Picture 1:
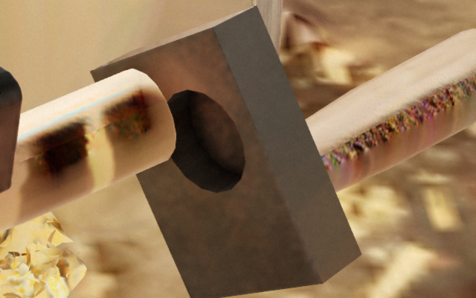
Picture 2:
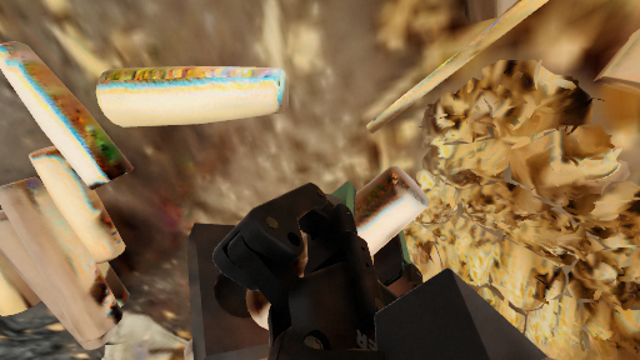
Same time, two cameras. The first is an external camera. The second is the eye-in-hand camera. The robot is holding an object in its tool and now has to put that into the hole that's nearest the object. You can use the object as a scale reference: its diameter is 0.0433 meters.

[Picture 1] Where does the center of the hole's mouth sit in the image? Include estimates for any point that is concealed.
(202, 141)
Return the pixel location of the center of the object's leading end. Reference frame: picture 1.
(148, 114)
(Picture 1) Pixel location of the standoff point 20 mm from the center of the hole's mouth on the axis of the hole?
(172, 159)
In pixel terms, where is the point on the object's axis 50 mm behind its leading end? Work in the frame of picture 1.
(52, 155)
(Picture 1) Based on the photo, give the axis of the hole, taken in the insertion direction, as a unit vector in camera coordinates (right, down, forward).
[0.64, -0.38, 0.66]
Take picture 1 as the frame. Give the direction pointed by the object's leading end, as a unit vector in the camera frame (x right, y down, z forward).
[0.79, -0.37, 0.49]
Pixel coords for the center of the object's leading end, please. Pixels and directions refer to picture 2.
(267, 304)
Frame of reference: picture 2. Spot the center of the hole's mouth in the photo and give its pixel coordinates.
(243, 289)
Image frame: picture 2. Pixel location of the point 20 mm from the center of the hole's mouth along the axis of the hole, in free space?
(251, 276)
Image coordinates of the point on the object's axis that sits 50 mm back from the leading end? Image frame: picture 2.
(307, 270)
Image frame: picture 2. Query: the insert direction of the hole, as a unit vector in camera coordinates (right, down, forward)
[-0.48, 0.75, 0.47]
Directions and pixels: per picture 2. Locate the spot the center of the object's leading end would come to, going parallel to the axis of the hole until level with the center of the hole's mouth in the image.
(262, 311)
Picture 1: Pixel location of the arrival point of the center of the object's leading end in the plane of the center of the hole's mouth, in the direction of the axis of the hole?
(165, 105)
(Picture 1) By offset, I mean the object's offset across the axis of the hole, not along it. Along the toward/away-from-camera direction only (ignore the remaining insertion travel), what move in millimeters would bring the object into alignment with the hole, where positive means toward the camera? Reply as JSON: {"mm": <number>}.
{"mm": 9.8}
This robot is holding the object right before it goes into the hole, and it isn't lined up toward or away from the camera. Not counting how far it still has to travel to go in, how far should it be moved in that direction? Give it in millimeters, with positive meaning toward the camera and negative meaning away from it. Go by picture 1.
+9.8 mm
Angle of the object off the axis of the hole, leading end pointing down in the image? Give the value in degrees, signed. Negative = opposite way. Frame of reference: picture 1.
5
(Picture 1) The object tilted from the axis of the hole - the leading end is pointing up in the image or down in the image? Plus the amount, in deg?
Down, 5°
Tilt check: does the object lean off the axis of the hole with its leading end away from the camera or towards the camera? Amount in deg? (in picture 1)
Towards, 12°
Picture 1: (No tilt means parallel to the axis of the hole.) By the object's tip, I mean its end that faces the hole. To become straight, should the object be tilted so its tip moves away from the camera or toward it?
It should be tilted so its tip moves away from the camera.
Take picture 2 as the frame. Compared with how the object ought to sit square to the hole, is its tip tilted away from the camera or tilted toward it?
Toward it
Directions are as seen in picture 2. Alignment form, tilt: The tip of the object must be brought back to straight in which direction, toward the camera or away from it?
The tip must be brought back 7° away from the camera.
